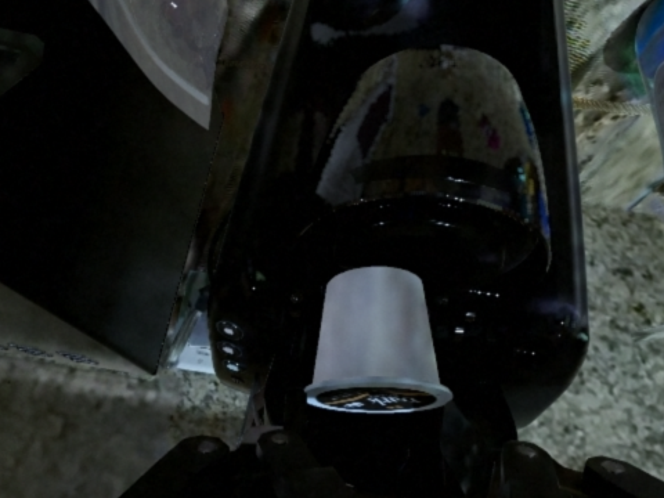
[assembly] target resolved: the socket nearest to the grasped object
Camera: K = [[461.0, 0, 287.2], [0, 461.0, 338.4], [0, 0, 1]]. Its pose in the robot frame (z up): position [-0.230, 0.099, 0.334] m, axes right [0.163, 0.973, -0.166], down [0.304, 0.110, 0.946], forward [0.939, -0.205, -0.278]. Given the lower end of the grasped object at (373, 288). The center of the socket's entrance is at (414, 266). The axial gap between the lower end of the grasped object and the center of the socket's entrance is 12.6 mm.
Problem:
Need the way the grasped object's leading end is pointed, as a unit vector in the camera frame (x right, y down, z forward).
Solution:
[0.05, -0.95, 0.32]

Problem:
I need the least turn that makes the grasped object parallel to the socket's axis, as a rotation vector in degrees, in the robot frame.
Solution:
[7, 1, 0]

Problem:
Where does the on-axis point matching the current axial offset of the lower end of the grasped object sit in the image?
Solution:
(411, 295)

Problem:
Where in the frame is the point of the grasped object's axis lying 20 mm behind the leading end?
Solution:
(374, 338)

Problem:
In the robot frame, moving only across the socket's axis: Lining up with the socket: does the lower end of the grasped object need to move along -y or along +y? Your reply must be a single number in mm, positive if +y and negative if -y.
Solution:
14.3

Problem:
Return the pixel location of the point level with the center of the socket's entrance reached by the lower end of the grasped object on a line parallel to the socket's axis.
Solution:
(377, 259)

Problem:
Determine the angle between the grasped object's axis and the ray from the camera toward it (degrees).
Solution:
65

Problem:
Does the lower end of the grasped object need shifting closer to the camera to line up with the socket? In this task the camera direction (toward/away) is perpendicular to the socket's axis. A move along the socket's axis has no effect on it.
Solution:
no

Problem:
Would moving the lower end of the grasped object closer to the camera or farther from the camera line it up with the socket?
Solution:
farther

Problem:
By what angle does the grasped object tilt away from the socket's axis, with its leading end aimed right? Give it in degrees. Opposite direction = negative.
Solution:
-7

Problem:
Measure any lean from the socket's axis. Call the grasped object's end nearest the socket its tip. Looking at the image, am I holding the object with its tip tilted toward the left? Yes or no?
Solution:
Yes

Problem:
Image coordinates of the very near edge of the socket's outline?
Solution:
(420, 235)

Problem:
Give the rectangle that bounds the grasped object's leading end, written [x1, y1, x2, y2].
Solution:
[326, 266, 422, 306]

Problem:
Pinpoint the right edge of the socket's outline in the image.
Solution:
(477, 270)

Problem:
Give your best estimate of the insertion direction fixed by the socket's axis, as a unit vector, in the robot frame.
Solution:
[0.00, 0.00, -1.00]

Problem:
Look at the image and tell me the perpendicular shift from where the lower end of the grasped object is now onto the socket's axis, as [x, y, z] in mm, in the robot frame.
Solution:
[3.7, 14.3, 0.0]

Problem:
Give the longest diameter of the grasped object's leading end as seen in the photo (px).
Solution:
96

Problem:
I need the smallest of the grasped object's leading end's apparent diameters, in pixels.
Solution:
40
